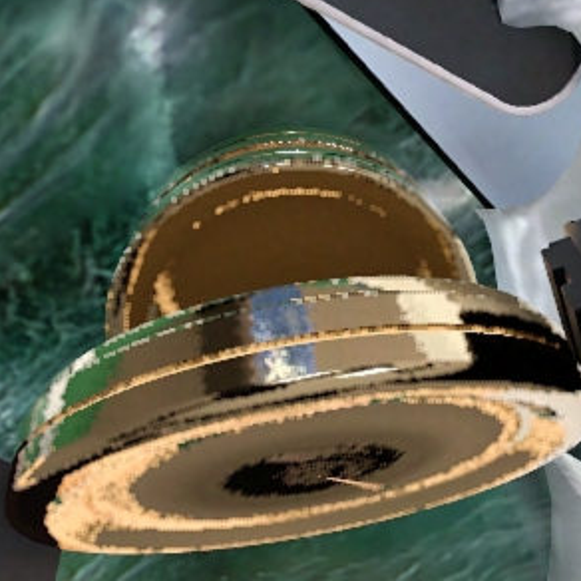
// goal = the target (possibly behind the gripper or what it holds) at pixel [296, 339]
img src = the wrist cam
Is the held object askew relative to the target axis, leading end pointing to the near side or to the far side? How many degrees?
Near side, 29.2°
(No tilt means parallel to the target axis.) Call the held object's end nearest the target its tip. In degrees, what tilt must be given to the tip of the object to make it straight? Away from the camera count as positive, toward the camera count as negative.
+29.2°
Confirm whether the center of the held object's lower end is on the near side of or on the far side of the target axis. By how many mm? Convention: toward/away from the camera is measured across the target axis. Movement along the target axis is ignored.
Near side, 7.6 mm
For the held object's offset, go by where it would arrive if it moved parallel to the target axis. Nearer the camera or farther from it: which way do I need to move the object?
Farther from it.
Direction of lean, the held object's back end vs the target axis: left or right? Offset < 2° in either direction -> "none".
Right
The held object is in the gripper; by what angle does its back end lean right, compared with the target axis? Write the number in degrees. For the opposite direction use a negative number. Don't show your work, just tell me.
3.3
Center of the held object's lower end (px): [304, 405]
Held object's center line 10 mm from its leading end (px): [316, 484]
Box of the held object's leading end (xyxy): [35, 274, 550, 476]
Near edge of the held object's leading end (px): [306, 280]
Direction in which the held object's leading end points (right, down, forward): [-0.15, -0.72, 0.68]
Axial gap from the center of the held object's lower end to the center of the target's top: 24.9 mm
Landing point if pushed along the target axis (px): [295, 305]
